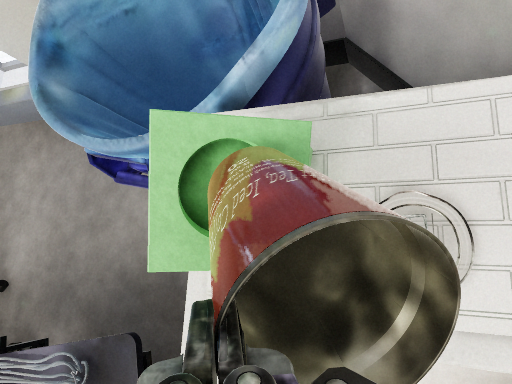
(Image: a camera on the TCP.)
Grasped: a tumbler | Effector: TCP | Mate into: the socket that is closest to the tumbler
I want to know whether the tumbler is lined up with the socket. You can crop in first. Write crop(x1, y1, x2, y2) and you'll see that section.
crop(80, 50, 390, 360)
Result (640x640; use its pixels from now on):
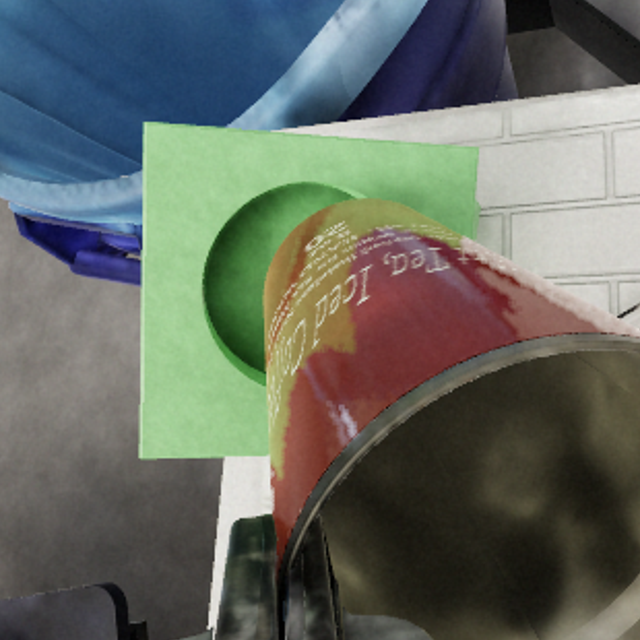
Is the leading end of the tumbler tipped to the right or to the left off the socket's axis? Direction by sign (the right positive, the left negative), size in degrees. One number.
-1
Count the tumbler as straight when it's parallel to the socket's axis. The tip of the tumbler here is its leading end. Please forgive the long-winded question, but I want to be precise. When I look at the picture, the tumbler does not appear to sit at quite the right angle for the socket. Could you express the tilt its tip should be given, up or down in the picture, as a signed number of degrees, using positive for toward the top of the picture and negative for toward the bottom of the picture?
-11°
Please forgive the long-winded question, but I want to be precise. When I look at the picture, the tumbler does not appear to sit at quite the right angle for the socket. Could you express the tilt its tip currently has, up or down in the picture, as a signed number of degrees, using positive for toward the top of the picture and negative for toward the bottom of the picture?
+11°
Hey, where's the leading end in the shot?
[362, 294]
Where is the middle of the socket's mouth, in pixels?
[312, 290]
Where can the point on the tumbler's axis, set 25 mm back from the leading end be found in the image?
[379, 321]
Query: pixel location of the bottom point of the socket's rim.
[313, 395]
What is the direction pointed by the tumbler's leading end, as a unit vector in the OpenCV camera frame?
[-0.21, -0.33, 0.92]
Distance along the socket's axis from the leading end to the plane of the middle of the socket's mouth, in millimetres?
Can't tell exactly from nearly end-on: about 4 to 29 mm. A side view would settle it.
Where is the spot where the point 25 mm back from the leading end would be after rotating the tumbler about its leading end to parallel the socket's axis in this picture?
[378, 305]
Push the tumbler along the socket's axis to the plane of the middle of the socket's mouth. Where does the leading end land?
[358, 291]
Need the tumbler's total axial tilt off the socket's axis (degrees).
12
